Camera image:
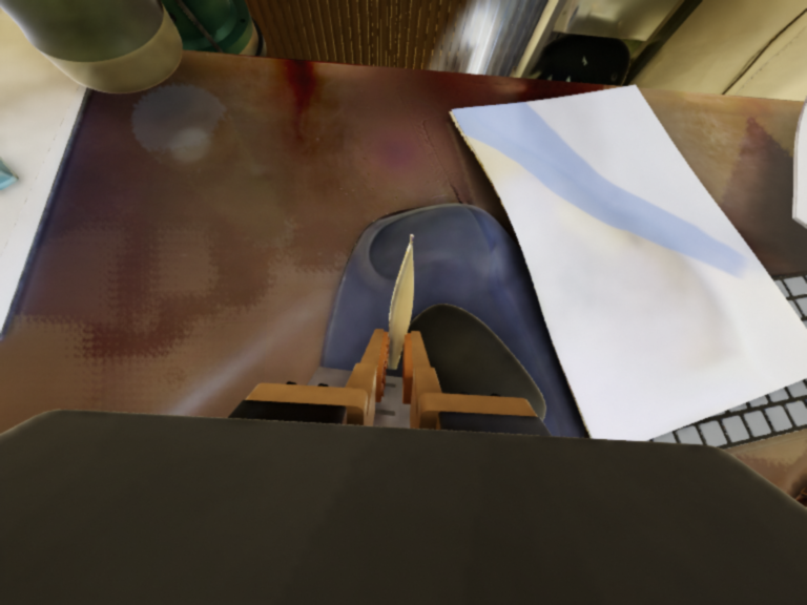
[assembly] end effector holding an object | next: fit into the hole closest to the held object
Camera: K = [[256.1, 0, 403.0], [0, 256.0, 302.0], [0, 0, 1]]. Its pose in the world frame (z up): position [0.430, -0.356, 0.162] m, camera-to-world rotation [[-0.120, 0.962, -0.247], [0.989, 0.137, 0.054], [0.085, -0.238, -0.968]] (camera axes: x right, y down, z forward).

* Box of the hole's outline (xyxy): [379, 382, 396, 387]

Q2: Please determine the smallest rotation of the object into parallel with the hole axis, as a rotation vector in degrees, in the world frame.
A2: [0, -16, -1]

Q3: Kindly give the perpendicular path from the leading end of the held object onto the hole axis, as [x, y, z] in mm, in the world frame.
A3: [0.0, -0.9, 0.1]
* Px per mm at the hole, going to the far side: 1.0
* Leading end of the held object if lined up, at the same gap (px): (390, 368)

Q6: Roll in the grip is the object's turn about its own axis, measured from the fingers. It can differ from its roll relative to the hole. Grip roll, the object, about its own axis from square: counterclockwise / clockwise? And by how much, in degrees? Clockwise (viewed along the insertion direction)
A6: Unclear from this view: probably between 0° and 32° counterclockwise. I'd look again from closer, or from another side.

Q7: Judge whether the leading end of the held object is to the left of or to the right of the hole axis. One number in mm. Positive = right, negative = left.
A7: 0.9

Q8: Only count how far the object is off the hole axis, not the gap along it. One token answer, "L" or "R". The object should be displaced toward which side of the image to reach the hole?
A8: L

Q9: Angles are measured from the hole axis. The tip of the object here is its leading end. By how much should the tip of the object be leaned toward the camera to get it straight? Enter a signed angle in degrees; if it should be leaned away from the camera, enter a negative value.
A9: 17°

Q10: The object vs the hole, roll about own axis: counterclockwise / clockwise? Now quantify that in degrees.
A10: Can't tell exactly from this view: somewhere between 3° counterclockwise and 35° counterclockwise. A closer look or another angle would help.
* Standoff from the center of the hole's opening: 9.6 mm
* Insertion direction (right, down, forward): [-0.15, 0.96, 0.22]
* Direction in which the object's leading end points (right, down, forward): [-0.13, 0.86, 0.49]
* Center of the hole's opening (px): (388, 384)
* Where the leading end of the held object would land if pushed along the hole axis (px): (389, 385)
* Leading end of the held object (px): (392, 368)
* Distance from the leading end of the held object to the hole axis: 0.9 mm
